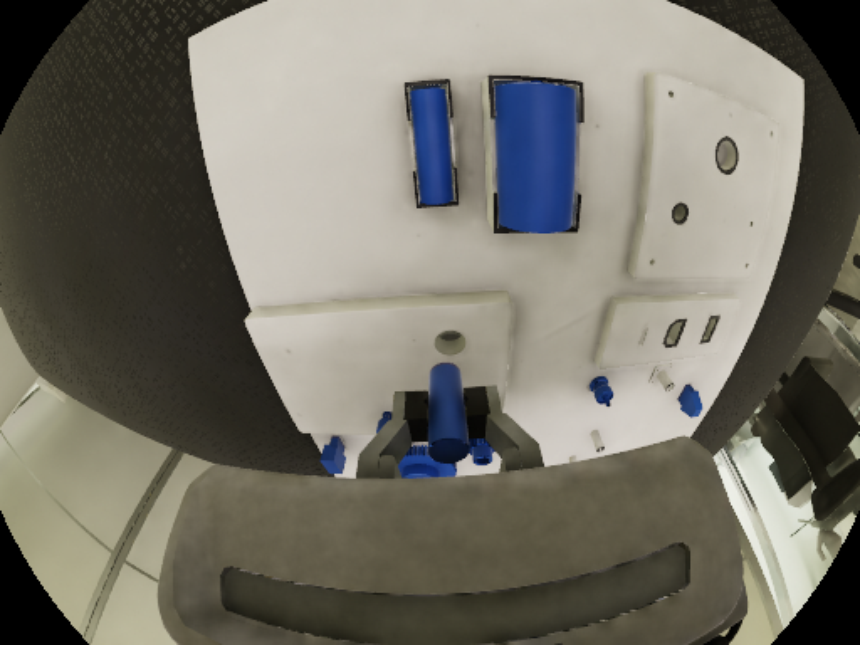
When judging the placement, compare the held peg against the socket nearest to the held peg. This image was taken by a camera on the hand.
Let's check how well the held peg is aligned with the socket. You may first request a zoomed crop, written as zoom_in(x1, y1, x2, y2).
zoom_in(370, 310, 550, 490)
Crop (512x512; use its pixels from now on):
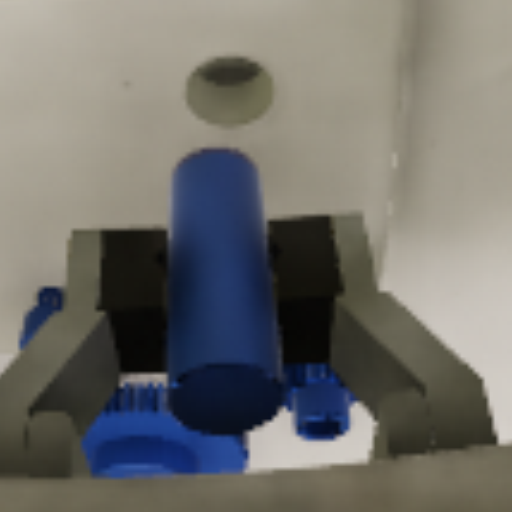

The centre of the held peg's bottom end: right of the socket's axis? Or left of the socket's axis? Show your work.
Leading end at [215, 182], socket at [229, 93]
Gap along the axis ≈ 19.3 mm
Pushed straight in, it lands at [214, 112]
Its miss has a component of 15.9 px left
Scale that way ≈ 5.29 px/mm
Offset = 15.9 / 5.29 = 3.0 mm
Answer: left

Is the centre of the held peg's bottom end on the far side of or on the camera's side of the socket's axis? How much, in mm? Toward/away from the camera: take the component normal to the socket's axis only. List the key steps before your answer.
Leading end at [215, 182], socket at [229, 93]
Gap along the axis ≈ 19.3 mm
Pushed straight in, it lands at [214, 112]
Its miss has a component of 18.5 px away from the camera
Scale that way ≈ 4.13 px/mm
Offset = 18.5 / 4.13 = 4.5 mm
Answer: 4.5 mm to the far side

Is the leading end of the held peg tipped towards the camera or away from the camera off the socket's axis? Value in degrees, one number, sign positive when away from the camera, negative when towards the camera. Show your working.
Leading end at [215, 182]
30 mm back along its center line: [221, 304]
If it were straight, that would be at [217, 318]
The difference has a component of 12.7 px towards the camera
At about 4.1 px/mm, that's 12.7 / 4.1 = 3.1 mm
Its back end leans asin(3.1 / 30) = 6° that way, so its leading end points away from the camera
Answer: 6
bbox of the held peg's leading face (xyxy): [169, 145, 261, 217]
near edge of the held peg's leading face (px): [214, 145]
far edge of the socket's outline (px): [230, 127]
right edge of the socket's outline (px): [274, 91]
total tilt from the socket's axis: 6°
